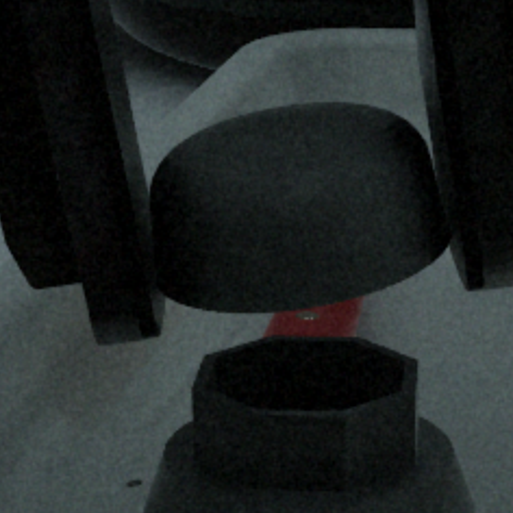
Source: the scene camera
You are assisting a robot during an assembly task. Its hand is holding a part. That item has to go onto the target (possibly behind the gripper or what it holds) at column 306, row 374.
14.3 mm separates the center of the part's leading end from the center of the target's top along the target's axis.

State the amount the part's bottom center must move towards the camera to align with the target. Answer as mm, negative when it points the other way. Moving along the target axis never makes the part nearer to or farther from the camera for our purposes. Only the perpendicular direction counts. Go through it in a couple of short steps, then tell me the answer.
Bottom at [301, 251], target at [306, 374]
Gap along the axis ≈ 14.3 mm
Pushed straight on, it lands at [303, 379]
Its miss has a component of 5.7 px nearer to the camera
Scale that way ≈ 3.44 px/mm
Offset = 5.7 / 3.44 = 1.7 mm
Answer: -1.7
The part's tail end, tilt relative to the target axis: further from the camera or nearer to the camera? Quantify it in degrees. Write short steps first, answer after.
If it were straight, the part would be seen about 72° from end-on
It's seen about 69° from end-on
Its tail end leans 72 - 69 = 3° nearer to the camera, so its bottom points further from the camera
Answer: 3 degrees nearer
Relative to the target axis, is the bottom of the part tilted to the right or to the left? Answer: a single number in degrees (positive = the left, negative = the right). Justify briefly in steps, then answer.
Bottom at [301, 251]
10 mm back along its center line: [286, 160]
If it were straight, that would be at [299, 158]
The difference has a component of 13.8 px to the left
At about 9.83 px/mm, that's 13.8 / 9.83 = 1.4 mm
Its tail end leans asin(1.4 / 10) = 8° that way, so its bottom points to the right
Answer: -8
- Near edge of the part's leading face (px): [303, 309]
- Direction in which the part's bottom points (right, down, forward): [0.18, 0.92, 0.34]
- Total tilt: 9 degrees
